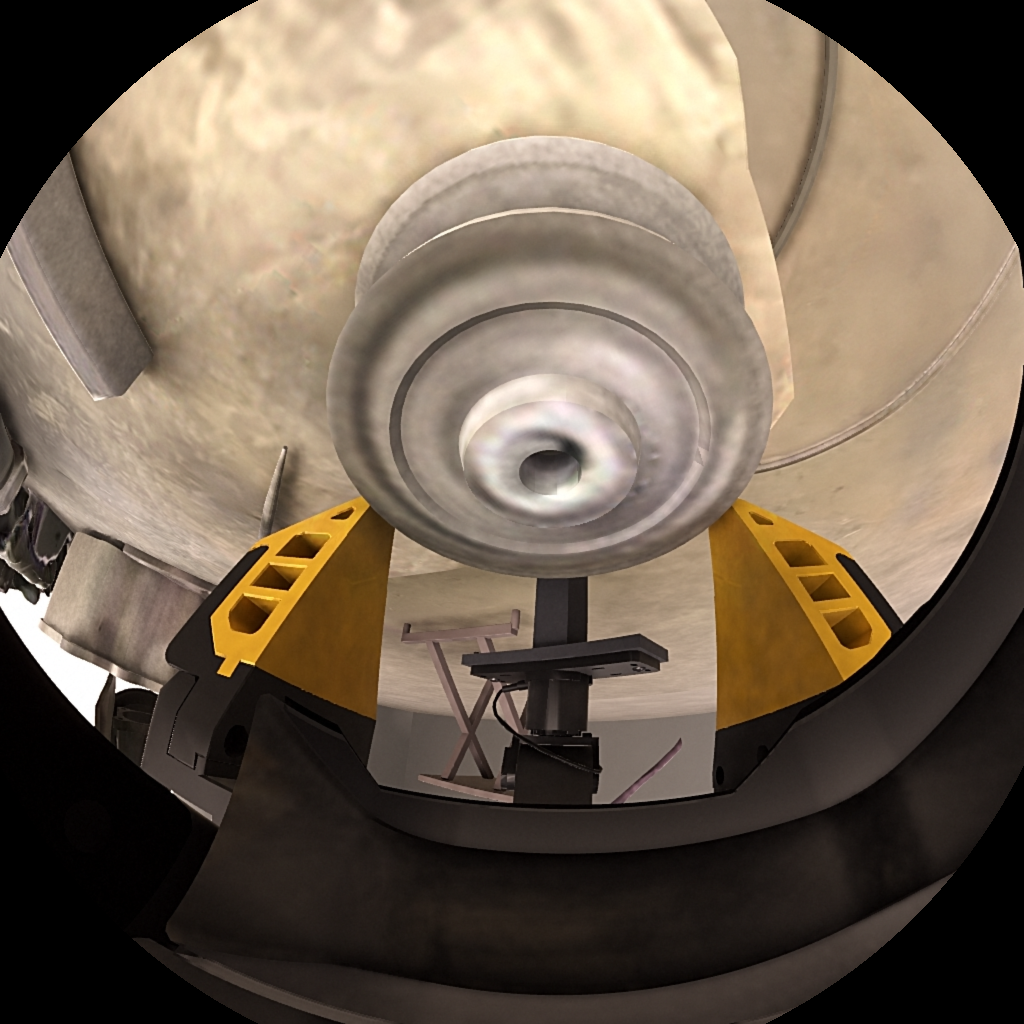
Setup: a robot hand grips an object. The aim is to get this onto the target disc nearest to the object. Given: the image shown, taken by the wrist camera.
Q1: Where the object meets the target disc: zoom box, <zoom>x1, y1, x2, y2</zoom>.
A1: <zoom>290, 160, 920, 790</zoom>
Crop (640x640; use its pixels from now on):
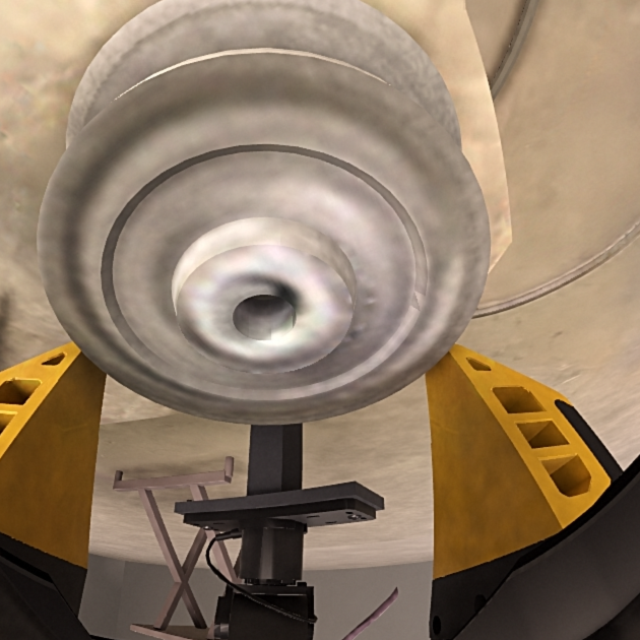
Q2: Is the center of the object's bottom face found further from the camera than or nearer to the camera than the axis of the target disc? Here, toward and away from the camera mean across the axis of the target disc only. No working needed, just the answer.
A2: further
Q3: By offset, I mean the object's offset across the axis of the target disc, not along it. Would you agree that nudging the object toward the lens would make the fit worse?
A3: No
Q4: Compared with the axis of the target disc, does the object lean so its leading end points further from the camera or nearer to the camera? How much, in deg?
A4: 8 degrees further
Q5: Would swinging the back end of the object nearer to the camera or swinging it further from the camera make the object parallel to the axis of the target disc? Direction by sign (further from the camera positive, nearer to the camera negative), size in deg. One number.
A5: +8
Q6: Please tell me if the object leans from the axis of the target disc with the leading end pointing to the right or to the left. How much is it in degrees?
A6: 1 degree left
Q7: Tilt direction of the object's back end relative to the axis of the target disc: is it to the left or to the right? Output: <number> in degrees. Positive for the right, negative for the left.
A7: +1
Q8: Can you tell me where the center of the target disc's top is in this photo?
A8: [263, 190]
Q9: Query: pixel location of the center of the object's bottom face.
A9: [264, 278]
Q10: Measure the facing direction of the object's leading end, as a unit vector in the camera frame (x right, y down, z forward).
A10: [0.07, -0.76, 0.65]
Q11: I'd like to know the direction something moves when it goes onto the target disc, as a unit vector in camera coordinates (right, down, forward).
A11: [0.08, -0.84, 0.54]
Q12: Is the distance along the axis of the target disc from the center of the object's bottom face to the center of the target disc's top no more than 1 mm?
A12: no
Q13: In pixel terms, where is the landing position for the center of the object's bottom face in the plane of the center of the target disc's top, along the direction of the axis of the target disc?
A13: [265, 223]
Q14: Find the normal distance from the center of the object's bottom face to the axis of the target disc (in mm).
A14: 10.2
